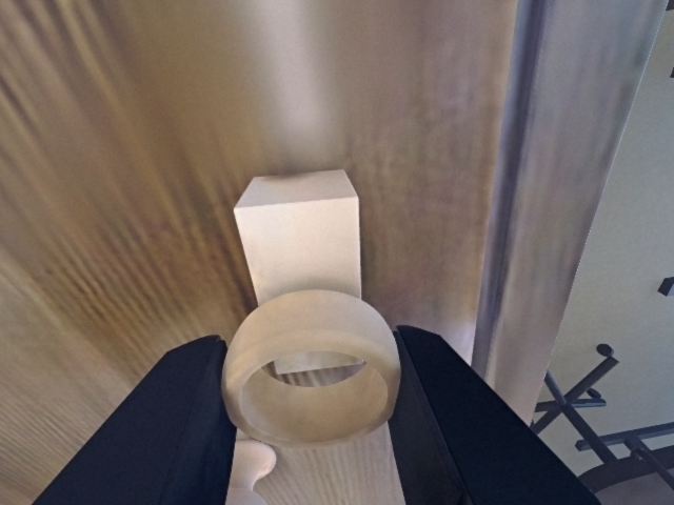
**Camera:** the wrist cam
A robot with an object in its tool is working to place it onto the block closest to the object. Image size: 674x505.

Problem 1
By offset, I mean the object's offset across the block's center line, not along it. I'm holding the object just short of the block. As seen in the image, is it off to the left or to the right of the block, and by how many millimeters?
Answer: To the right, 0.7 mm

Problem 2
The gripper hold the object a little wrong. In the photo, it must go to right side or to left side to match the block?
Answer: Left side

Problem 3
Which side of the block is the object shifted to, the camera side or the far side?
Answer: The far side, 8.0 mm.

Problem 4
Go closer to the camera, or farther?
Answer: Closer.

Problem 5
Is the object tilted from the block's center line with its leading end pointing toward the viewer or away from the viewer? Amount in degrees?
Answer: 0 deg

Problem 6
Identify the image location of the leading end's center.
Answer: [314, 348]

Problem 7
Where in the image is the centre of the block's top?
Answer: [310, 301]

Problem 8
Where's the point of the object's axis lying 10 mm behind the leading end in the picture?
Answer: [314, 381]

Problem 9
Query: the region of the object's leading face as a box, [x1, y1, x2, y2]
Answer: [235, 286, 389, 395]

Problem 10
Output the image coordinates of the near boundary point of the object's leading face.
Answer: [312, 286]

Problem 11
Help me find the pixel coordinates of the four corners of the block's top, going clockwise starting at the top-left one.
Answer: [232, 208], [361, 196], [363, 364], [275, 375]

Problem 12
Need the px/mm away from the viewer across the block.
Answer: 2.7

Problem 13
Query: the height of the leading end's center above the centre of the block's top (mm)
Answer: 9.8

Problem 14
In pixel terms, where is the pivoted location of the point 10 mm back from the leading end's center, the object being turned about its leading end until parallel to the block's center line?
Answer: [315, 381]

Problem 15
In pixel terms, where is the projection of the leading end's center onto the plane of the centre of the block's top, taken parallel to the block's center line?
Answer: [313, 322]
